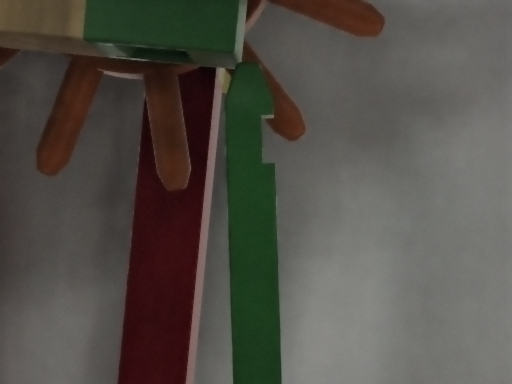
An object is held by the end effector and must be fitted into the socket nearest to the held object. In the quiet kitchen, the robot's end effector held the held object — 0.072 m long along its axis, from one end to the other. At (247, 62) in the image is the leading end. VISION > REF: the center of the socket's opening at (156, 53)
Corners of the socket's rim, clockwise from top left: (120, 46), (181, 51), (189, 61), (133, 56)
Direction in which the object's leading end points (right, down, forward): [-0.03, -1.00, -0.04]
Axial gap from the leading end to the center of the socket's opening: 0.3 mm
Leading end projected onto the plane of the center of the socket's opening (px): (248, 59)
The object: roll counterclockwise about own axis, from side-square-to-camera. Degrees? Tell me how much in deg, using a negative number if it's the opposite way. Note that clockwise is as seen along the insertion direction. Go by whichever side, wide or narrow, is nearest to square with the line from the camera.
2
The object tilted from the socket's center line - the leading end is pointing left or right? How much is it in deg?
Left, 7°
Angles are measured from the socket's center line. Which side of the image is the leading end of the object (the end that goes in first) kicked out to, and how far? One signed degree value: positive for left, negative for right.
7°
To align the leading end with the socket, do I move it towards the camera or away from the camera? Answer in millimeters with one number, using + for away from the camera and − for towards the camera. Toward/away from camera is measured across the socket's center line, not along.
2.7
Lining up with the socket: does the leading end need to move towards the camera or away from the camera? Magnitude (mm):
Away, 2.7 mm
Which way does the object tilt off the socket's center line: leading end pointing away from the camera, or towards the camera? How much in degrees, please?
Away, 1°
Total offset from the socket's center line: 9.9 mm
